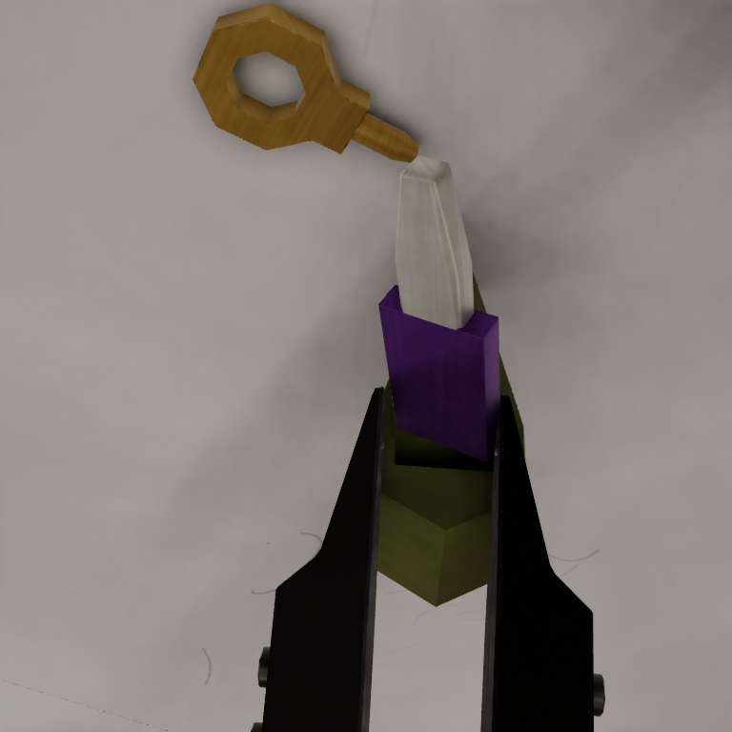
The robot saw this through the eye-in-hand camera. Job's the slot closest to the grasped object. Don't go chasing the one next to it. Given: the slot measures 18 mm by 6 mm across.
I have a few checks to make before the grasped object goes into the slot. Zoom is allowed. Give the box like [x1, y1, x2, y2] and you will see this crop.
[290, 110, 720, 540]
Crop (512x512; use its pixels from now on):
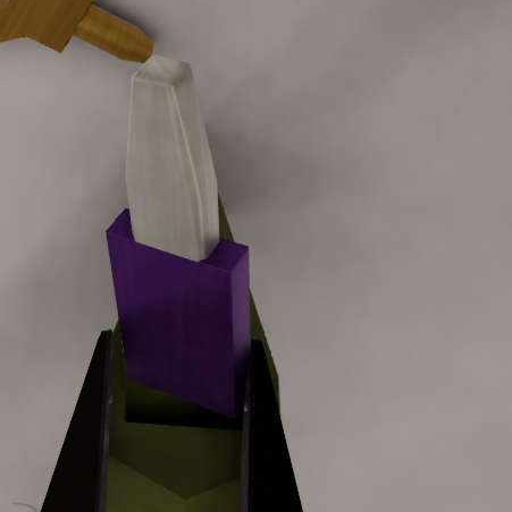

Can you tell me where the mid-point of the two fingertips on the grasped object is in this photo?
x=184, y=335

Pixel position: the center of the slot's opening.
x=188, y=409

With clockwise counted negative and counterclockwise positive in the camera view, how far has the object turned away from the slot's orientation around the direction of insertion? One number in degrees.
-27°

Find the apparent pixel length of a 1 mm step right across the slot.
7.1

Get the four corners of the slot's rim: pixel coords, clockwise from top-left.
x=126, y=388, x=251, y=396, x=252, y=431, x=123, y=422

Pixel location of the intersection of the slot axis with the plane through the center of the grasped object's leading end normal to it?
x=191, y=385

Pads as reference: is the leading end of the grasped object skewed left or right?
right

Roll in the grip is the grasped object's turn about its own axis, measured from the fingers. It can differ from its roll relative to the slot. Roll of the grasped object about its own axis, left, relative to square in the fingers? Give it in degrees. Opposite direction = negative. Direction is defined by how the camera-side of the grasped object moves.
+26

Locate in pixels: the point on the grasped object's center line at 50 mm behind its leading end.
x=162, y=82

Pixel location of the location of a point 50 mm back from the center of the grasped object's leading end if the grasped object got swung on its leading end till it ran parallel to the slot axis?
x=223, y=88

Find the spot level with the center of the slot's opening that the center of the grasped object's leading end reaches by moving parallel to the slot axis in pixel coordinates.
x=185, y=410

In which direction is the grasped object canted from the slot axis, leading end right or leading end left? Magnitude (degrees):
right, 7°

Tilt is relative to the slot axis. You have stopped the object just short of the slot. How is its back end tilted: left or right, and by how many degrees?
Left, 7°

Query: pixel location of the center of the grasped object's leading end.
x=187, y=385

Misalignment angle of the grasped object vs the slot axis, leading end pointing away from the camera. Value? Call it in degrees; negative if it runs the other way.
-1

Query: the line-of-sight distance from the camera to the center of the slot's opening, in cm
15.0 cm
